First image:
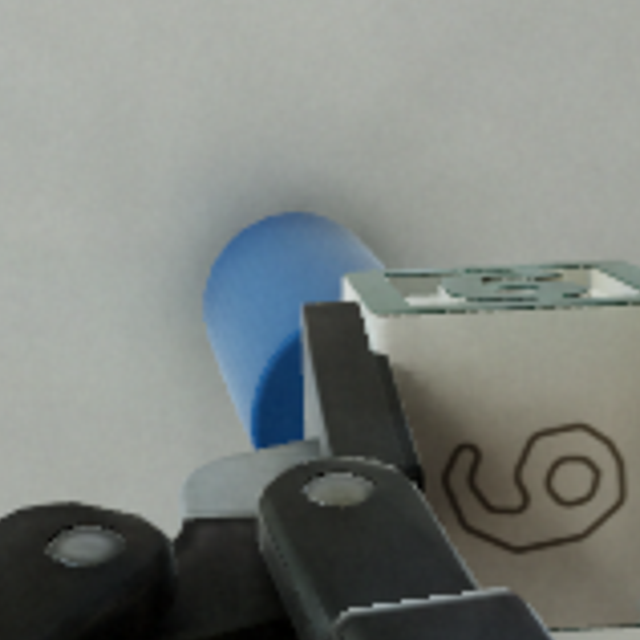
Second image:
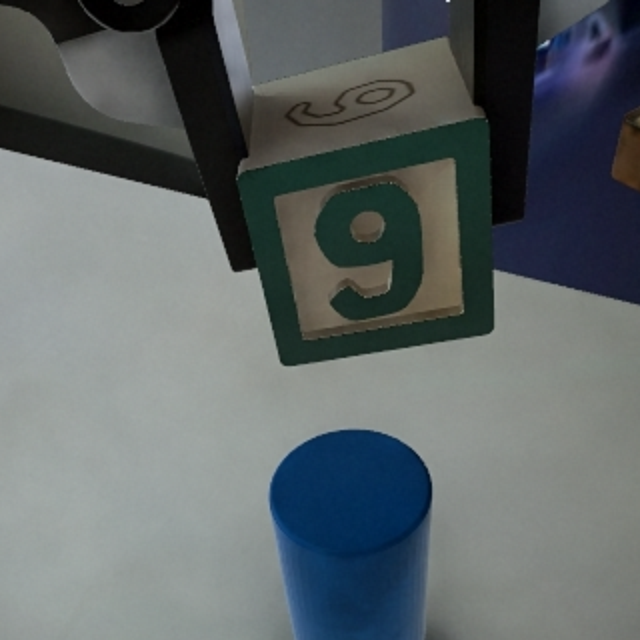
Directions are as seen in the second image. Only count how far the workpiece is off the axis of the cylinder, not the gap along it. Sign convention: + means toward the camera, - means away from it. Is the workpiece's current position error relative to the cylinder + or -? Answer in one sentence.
The error is -.
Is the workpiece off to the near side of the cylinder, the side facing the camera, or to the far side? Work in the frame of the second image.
far
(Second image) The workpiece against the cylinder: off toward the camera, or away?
away
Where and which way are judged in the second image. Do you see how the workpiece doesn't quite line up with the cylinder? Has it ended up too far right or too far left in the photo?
It's ended up too far right.
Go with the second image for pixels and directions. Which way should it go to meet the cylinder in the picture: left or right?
Left
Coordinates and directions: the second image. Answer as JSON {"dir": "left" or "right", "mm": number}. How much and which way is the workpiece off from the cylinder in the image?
{"dir": "right", "mm": 5.9}
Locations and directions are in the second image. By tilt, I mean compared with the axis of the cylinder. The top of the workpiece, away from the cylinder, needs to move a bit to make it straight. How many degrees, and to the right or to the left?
5° to the right
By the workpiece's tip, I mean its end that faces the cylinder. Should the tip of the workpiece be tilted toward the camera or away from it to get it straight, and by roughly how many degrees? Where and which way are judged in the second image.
Away from the camera, 6°
